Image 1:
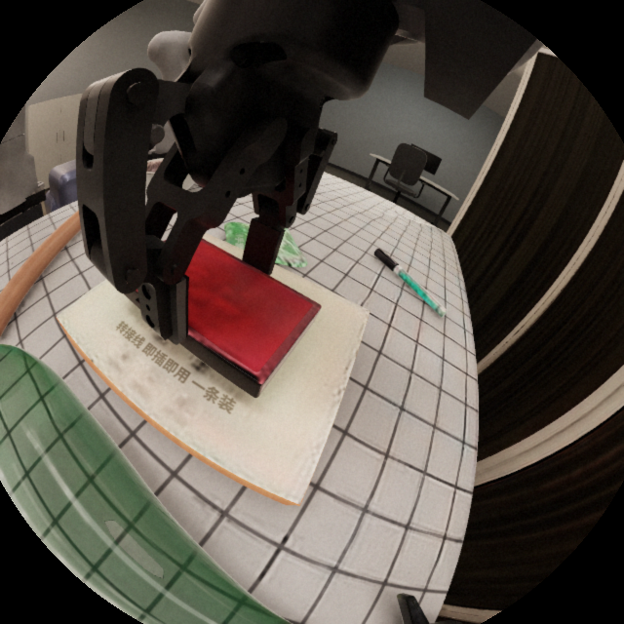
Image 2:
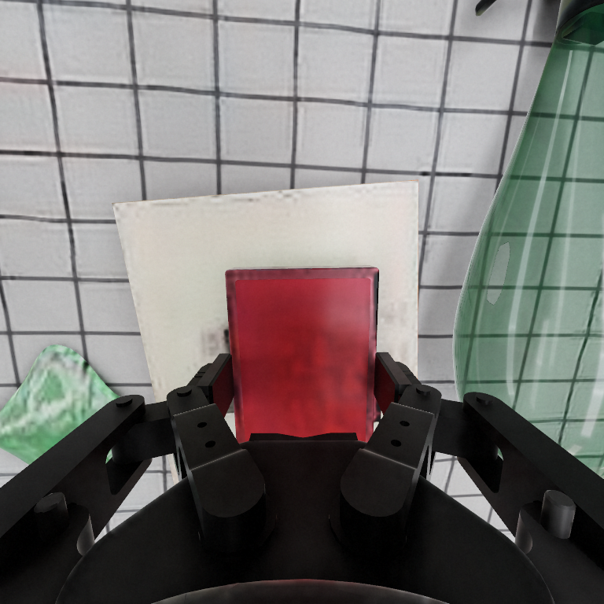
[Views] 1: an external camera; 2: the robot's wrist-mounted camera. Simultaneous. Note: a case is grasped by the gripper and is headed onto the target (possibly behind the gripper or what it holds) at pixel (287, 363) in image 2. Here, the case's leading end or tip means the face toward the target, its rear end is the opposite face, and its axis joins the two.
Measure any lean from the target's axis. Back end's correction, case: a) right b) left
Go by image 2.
a

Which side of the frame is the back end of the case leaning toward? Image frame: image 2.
Left

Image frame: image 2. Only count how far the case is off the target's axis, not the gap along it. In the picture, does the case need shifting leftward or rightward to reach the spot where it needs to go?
It needs shifting leftward.

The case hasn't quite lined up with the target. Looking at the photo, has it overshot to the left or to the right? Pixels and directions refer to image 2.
It has overshot to the right.

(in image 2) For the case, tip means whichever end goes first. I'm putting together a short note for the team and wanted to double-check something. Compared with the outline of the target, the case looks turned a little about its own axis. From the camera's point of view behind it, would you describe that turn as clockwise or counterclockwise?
Clockwise
